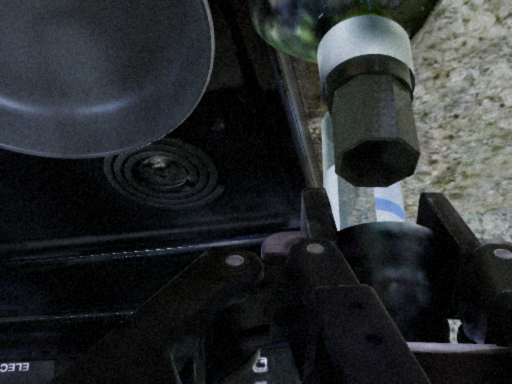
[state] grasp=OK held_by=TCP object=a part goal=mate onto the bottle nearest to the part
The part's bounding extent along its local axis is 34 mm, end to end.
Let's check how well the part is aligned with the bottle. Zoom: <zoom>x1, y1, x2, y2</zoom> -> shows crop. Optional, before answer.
<zoom>222, 70, 512, 360</zoom>
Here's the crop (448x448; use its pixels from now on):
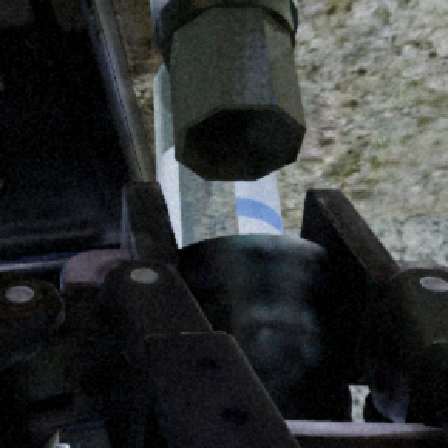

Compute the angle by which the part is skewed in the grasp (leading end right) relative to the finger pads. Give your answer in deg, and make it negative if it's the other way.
0

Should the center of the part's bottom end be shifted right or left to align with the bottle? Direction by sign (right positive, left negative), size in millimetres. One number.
1.4

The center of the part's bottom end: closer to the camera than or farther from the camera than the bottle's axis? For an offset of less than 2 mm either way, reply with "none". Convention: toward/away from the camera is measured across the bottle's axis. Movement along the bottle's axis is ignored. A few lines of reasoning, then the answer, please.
Leading end at (244,268), bottle at (238,144)
Gap along the axis ≈ 23.9 mm
Pushed straight on, it lands at (233,164)
Its miss has a component of 18.7 px farther from the camera
Scale that way ≈ 3.09 px/mm
Offset = 18.7 / 3.09 = 6.1 mm
Final answer: Farther

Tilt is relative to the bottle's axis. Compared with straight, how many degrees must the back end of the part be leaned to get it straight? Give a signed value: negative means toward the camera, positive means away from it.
-8°

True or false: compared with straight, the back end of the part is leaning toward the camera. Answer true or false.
false

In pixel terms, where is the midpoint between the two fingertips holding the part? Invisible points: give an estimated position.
(229,227)

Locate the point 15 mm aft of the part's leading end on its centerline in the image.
(251,347)

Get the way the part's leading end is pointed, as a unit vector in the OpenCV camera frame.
[0.02, -0.89, 0.46]

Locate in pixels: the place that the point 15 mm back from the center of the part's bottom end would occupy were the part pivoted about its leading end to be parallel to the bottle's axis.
(252,343)
